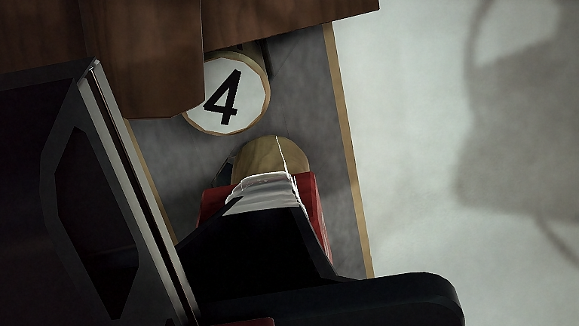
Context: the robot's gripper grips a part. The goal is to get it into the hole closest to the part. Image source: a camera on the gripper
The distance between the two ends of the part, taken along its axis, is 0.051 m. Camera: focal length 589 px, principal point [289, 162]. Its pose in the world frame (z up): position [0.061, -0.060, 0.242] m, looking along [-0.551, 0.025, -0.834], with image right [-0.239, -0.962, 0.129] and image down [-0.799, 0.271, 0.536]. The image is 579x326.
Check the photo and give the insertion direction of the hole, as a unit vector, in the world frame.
[0.00, 0.00, -1.00]
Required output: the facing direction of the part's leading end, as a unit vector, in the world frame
[-0.03, -0.12, -0.99]
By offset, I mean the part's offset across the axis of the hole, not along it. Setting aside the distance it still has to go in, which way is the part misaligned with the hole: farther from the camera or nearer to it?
Nearer
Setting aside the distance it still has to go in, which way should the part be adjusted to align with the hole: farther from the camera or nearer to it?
Farther
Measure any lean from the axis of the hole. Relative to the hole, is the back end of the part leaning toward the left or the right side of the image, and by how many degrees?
Toward the left side, 7 degrees
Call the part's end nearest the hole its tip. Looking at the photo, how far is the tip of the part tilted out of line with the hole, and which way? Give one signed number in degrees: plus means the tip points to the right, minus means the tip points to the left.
7°
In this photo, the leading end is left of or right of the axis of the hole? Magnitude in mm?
6.3 mm right
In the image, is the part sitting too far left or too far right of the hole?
Right
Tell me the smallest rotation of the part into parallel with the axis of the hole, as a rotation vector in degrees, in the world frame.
[7, -2, 0]
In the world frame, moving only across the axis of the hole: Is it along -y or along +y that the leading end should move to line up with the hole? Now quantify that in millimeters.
7.6 mm +y
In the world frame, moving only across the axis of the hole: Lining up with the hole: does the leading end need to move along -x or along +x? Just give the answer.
-x
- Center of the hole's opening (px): [256, 189]
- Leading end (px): [271, 163]
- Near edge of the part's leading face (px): [266, 133]
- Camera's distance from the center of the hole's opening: 19.6 cm
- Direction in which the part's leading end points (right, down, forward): [-0.01, -0.54, 0.84]
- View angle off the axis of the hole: 35°
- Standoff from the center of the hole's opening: 2.3 mm
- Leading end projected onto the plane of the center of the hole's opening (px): [270, 159]
